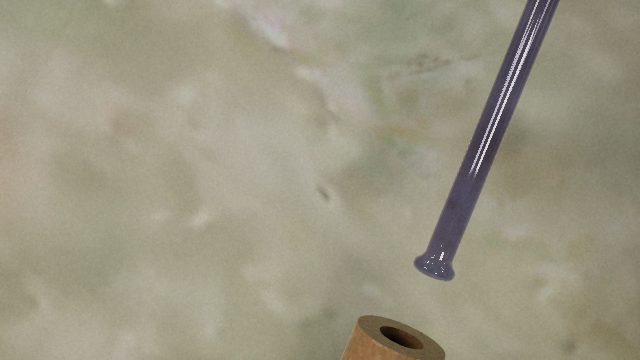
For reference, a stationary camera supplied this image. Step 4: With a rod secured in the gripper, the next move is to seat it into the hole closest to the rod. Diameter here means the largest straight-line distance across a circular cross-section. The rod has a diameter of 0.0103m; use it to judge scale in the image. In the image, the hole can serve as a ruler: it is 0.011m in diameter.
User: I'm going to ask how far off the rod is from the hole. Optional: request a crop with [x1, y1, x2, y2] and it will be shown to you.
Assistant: [310, 110, 560, 360]
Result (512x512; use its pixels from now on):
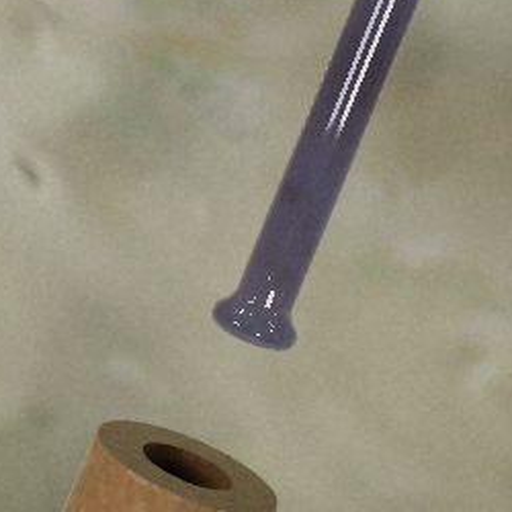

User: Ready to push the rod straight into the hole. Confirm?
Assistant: No. Move the rod 0.8 mm left and 4.5 mm to the near side. Then slide it straight in.
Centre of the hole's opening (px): (187, 466)
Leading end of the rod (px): (248, 337)
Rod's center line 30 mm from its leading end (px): (347, 94)
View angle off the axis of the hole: 72°
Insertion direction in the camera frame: [-0.35, 0.91, 0.19]
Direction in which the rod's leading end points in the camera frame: [-0.35, 0.92, 0.17]
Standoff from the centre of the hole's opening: 15.5 mm
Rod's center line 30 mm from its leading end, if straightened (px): (349, 96)
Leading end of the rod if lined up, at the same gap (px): (238, 344)
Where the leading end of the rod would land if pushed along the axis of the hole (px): (198, 458)
